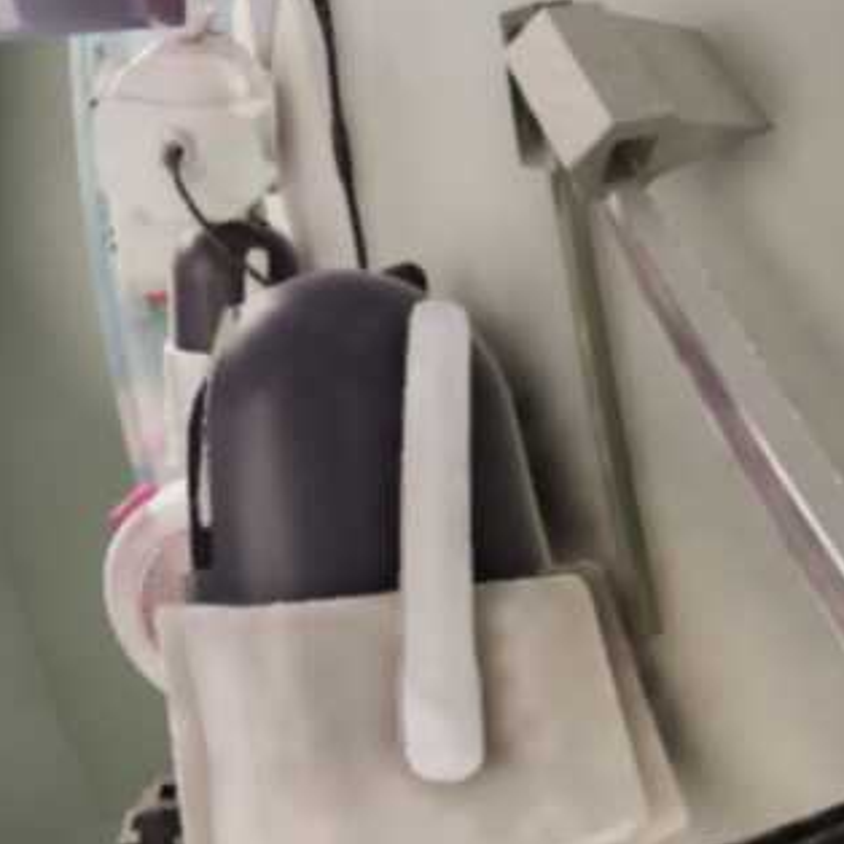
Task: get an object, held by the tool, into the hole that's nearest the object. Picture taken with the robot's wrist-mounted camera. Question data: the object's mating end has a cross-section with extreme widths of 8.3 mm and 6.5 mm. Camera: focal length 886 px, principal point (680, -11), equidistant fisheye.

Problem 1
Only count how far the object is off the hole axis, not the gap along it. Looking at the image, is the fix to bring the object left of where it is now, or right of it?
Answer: The fix is to bring it right.
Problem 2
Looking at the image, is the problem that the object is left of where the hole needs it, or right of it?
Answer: It's left of it.
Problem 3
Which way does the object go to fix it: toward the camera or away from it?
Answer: Toward the camera, 7 mm.
